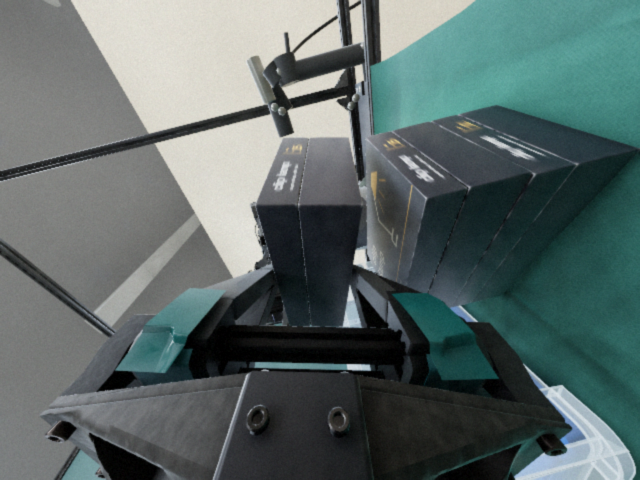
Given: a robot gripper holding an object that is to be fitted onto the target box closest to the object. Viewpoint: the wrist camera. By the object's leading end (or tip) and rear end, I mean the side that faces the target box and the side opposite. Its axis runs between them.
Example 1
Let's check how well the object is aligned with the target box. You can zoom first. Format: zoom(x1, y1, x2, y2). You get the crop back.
zoom(210, 20, 530, 340)
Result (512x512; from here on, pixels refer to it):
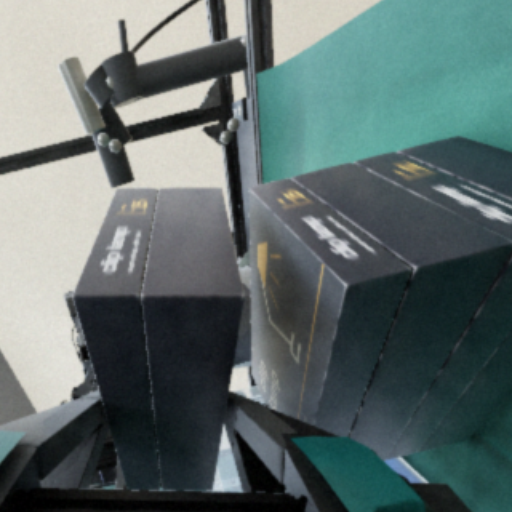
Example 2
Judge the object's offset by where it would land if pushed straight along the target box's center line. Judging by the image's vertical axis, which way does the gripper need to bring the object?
Down
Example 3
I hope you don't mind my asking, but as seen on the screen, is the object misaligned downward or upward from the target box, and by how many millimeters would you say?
Upward, 4.9 mm
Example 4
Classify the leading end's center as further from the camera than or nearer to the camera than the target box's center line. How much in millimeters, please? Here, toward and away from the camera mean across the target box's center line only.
Can't tell exactly from this view: somewhere between 6.0 mm nearer and 7.0 mm further. I'd look again from closer, or from another side.
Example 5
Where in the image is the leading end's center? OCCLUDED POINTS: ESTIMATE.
(216, 355)
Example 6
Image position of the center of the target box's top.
(276, 350)
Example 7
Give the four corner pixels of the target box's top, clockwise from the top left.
(248, 186), (344, 286), (300, 483), (251, 374)
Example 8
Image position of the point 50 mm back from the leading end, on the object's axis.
(124, 355)
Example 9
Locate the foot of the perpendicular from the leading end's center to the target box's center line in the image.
(218, 364)
